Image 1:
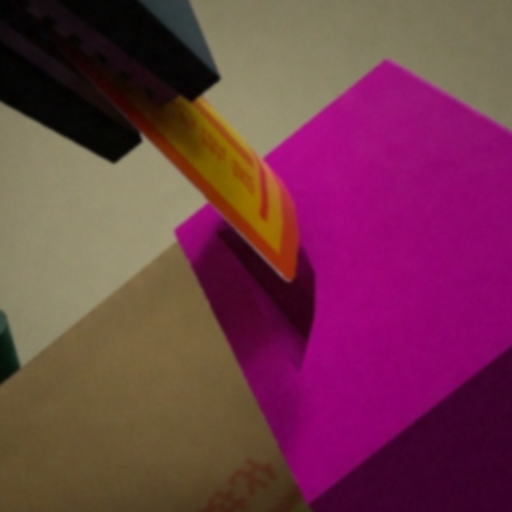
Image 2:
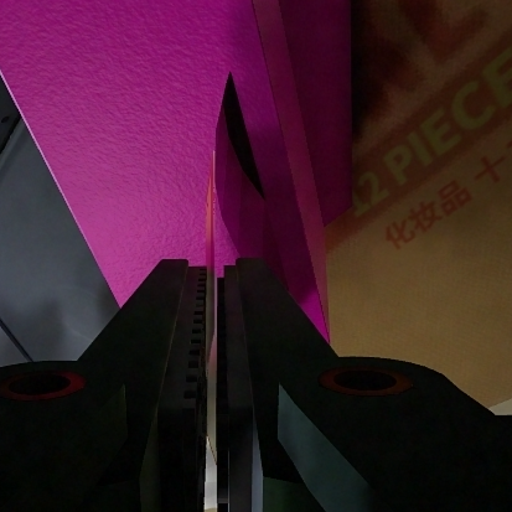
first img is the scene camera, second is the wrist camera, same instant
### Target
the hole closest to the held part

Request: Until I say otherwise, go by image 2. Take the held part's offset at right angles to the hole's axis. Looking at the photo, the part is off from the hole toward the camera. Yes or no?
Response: No
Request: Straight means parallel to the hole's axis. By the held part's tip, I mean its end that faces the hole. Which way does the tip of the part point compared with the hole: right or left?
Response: Left
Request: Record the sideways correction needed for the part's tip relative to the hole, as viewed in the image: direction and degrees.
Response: Right, 3°
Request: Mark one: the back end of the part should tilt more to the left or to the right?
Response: left
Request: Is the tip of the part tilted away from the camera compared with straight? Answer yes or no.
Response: yes
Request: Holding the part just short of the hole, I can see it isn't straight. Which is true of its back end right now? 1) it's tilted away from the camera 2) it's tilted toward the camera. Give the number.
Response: 2
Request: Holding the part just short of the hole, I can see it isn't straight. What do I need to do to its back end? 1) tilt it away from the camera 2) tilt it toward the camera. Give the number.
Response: 1
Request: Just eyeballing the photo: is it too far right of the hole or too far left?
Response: It's too far left.
